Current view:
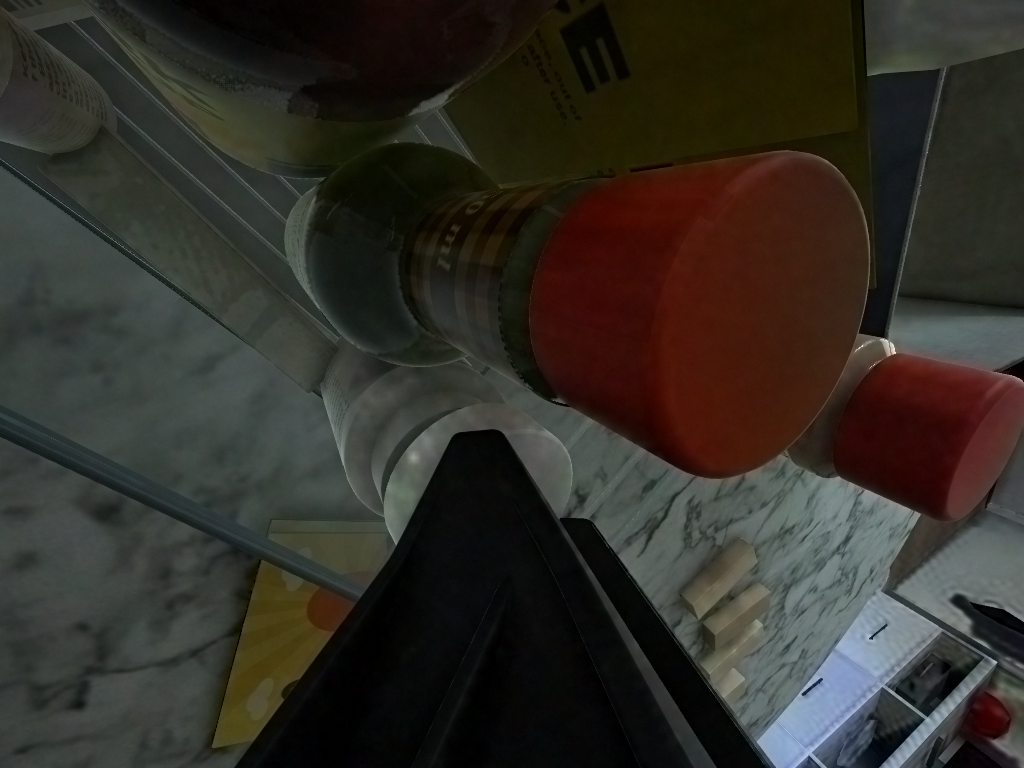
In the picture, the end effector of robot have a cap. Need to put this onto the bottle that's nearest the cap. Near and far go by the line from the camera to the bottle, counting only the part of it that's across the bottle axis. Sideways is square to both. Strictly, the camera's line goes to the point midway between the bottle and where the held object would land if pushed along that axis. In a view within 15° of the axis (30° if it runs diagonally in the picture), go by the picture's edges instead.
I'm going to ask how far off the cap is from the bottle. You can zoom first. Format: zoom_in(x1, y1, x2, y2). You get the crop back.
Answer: zoom_in(270, 340, 580, 650)
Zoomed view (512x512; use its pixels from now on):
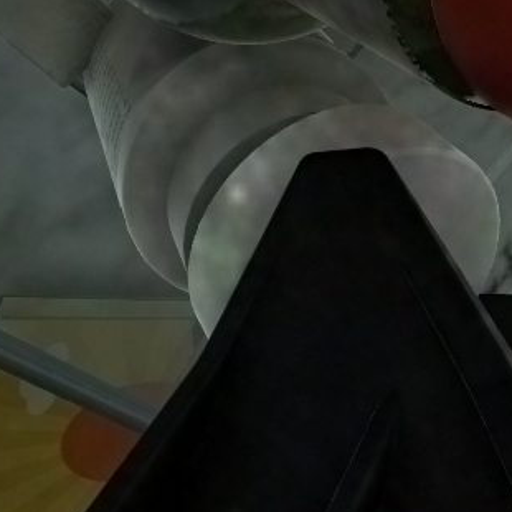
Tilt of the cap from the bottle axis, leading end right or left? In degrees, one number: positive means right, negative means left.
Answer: -1
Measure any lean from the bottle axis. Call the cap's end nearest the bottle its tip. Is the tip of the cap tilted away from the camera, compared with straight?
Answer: No
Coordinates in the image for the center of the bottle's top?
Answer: (308, 226)
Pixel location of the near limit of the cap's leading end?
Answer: (262, 140)
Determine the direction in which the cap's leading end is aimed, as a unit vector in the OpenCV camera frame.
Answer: [-0.53, -0.40, 0.75]
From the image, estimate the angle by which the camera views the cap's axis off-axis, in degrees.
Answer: 46
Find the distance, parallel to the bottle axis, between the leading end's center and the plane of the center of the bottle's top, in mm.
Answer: 5.0 mm
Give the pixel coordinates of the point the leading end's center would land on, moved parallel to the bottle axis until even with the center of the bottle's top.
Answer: (318, 219)
